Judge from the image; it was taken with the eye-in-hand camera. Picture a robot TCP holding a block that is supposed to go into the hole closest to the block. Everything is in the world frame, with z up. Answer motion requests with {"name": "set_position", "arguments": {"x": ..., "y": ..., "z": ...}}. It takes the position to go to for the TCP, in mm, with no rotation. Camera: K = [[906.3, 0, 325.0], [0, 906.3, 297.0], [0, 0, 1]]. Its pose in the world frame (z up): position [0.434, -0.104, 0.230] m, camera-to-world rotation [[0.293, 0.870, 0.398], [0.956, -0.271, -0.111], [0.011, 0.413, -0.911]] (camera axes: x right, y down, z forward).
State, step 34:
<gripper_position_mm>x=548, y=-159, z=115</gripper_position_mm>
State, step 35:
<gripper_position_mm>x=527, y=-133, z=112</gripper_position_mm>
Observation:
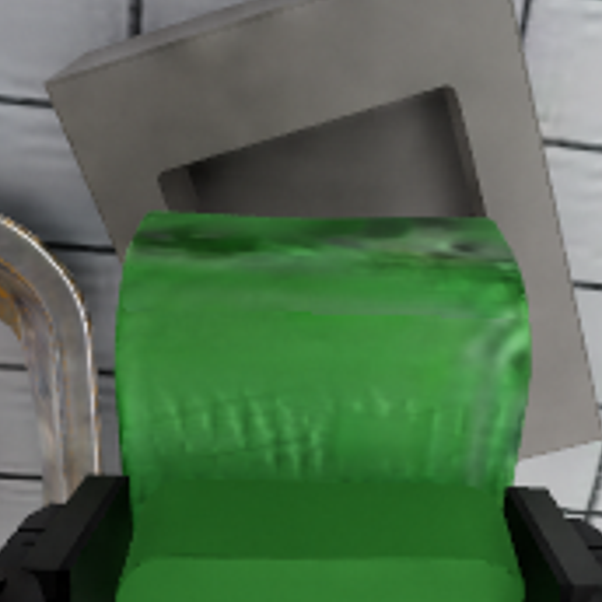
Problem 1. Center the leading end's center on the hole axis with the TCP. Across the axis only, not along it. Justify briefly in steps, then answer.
Now at x=527, y=-133, z=112
Move by x=-4, y=8, z=0
x: 527 - 4 = 523
y: -133 + 8 = -125
z: 112 + 0 = 112
Answer: {"name": "set_position", "arguments": {"x": 523, "y": -125, "z": 112}}
